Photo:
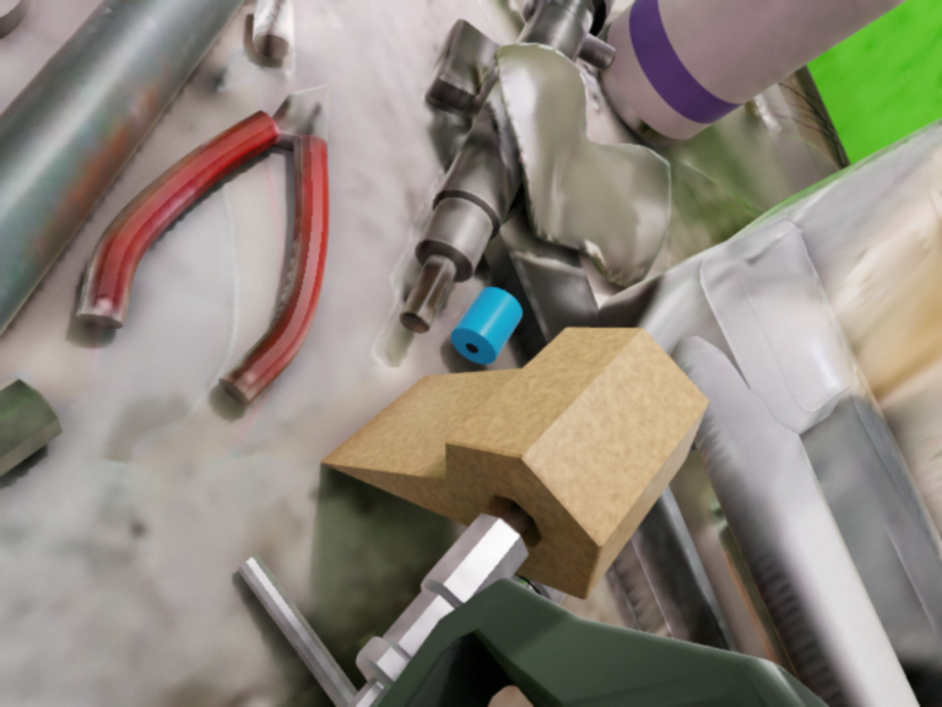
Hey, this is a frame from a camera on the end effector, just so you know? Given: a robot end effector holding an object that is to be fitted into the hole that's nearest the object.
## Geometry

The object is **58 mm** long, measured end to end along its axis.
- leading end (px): (503, 535)
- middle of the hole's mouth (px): (513, 521)
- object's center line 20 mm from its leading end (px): (435, 618)
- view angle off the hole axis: 63°
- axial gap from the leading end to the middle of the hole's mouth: 5.4 mm
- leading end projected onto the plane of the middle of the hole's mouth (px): (520, 516)
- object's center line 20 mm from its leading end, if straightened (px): (433, 616)
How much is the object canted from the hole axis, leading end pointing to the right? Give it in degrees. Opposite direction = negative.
-1
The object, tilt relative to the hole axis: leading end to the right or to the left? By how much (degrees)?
left, 1°
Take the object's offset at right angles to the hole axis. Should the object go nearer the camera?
No
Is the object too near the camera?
Yes
